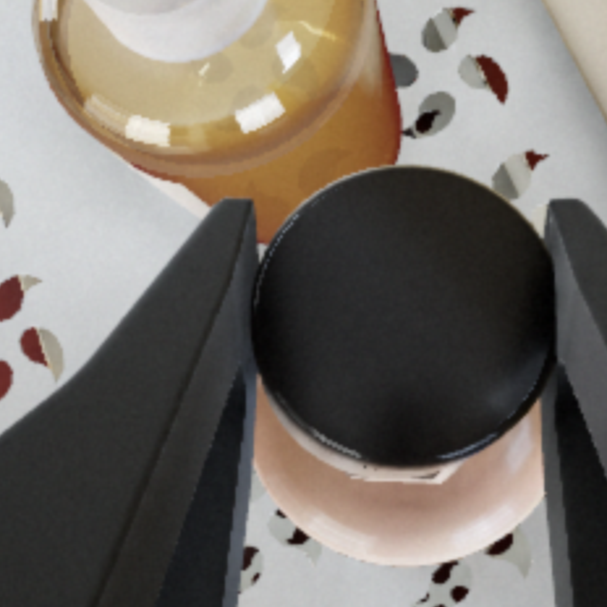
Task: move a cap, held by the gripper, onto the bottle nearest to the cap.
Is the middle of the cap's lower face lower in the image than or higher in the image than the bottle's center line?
Higher

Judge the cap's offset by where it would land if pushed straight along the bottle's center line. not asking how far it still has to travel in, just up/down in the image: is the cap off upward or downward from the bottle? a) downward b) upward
b

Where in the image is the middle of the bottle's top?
(394, 382)

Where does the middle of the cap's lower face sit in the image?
(393, 346)

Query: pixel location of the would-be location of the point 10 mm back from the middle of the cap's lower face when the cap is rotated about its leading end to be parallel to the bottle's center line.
(383, 333)

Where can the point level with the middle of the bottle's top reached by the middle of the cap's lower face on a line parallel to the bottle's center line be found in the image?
(399, 353)

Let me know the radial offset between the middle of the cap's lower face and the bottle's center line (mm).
3.0 mm
